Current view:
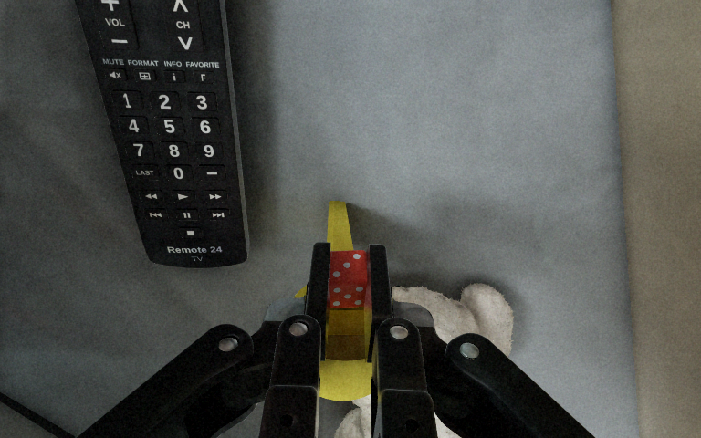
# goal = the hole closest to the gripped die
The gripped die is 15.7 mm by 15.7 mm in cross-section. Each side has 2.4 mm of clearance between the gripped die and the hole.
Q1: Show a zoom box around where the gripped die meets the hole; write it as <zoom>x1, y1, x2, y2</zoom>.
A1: <zoom>290, 240, 410, 360</zoom>
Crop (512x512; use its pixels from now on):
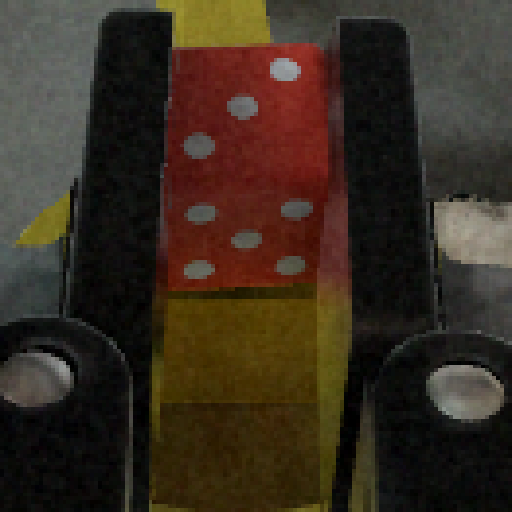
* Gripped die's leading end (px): [235, 220]
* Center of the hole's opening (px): [231, 313]
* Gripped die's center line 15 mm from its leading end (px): [242, 112]
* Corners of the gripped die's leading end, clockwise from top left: [142, 155], [312, 148], [332, 289], [151, 298]
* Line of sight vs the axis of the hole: 42.0°
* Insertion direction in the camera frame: [-0.05, 0.81, 0.59]
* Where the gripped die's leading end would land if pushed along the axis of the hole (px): [230, 293]

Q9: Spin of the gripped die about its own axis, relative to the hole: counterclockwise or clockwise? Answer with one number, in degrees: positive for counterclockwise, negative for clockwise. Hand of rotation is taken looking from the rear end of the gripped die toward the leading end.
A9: 2.3

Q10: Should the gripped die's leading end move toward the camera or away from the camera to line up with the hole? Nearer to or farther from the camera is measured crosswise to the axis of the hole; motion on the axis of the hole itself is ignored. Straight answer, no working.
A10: Toward

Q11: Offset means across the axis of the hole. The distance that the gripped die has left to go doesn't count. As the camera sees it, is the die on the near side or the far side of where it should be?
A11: the far side

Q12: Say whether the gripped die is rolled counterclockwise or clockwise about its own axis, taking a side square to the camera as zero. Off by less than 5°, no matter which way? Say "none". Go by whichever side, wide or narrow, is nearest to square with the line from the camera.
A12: Counterclockwise

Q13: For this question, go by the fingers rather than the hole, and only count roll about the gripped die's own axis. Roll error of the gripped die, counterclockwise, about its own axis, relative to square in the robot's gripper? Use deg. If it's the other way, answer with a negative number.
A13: 6.2

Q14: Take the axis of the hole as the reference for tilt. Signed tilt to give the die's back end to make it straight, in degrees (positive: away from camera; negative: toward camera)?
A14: +7.9°

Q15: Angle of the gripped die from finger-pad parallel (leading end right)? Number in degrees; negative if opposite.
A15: 0.1
